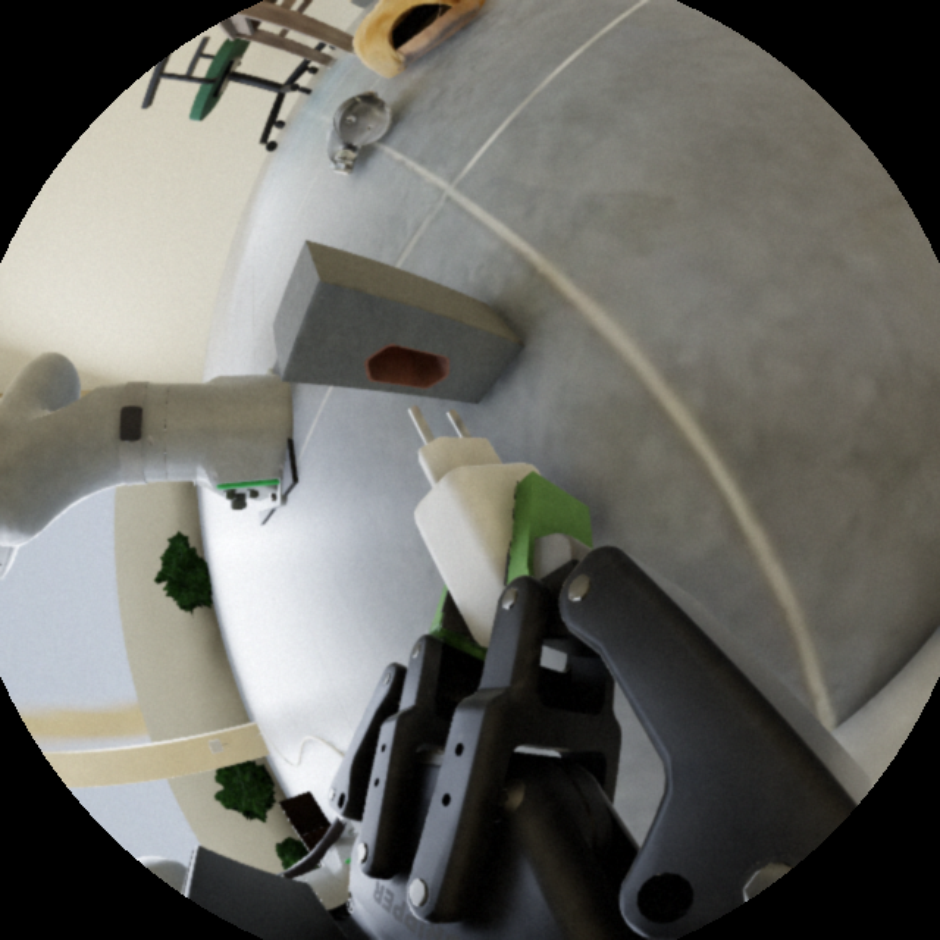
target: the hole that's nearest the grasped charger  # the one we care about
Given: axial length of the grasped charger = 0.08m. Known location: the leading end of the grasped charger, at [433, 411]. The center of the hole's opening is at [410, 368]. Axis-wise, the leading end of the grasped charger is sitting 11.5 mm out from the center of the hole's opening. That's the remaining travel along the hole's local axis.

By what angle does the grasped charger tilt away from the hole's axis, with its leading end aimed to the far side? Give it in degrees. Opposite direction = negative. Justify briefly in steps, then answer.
If it were straight, the grasped charger would be seen about 55° from end-on
It's seen about 57° from end-on
Its rear end leans 57 - 55 = 2° to the far side, so its leading end points to the near side
Answer: -2

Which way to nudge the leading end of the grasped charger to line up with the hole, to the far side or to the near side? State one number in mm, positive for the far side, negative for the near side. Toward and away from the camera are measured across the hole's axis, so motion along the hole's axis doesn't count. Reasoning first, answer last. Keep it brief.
Leading end at [433, 411], hole at [410, 368]
Gap along the axis ≈ 11.5 mm
Pushed straight in, it lands at [421, 389]
Its miss has a component of 24.2 px to the far side
Scale that way ≈ 1.78 px/mm
Offset = 24.2 / 1.78 = 13.6 mm
Answer: -13.6
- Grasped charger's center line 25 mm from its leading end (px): [464, 466]
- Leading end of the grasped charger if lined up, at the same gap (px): [422, 390]
